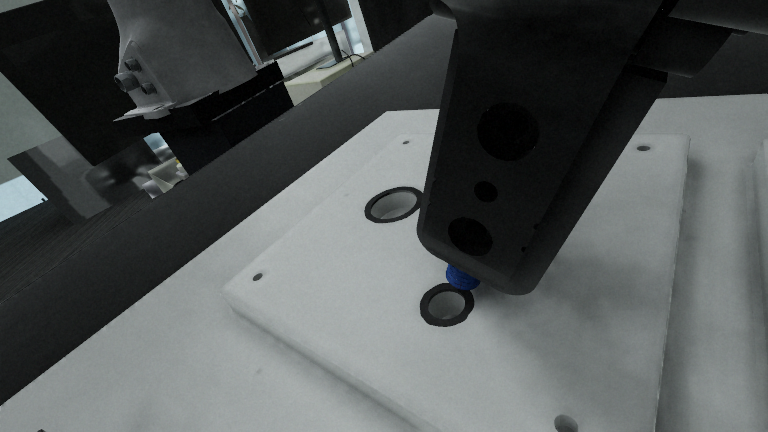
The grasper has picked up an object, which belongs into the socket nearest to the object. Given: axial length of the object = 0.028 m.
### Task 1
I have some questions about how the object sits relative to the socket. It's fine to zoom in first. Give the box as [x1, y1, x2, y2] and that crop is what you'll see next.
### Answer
[410, 220, 540, 350]
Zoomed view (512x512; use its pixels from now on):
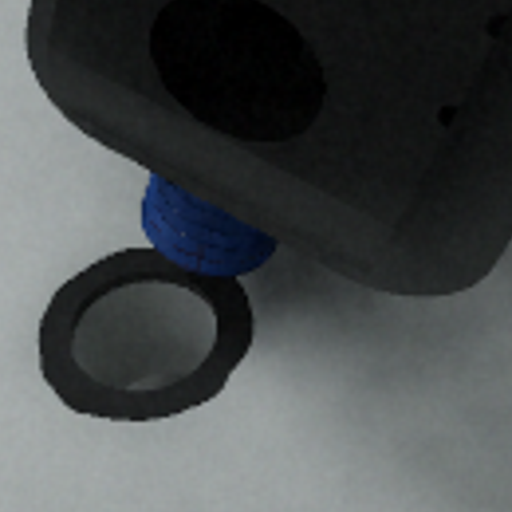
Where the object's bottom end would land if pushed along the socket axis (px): [216, 263]
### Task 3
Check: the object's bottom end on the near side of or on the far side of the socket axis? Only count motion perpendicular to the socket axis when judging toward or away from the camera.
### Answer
Far side
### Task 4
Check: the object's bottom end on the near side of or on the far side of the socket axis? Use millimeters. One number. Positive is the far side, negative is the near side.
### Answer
3.7
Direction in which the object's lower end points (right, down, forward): [-0.08, 0.75, 0.66]
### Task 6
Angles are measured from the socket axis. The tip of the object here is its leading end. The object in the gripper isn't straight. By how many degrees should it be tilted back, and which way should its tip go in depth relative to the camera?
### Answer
7°, tip toward the camera
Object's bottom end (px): [207, 224]
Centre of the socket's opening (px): [141, 328]
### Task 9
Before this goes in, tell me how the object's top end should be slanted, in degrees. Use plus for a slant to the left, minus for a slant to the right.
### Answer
+21°
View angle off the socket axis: 40 deg
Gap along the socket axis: 3.5 mm
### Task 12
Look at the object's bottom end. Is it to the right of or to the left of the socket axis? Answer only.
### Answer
Right
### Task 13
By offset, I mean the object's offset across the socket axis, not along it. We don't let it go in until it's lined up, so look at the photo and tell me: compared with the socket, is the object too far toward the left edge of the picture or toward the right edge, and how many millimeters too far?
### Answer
Toward the right edge, 5.3 mm
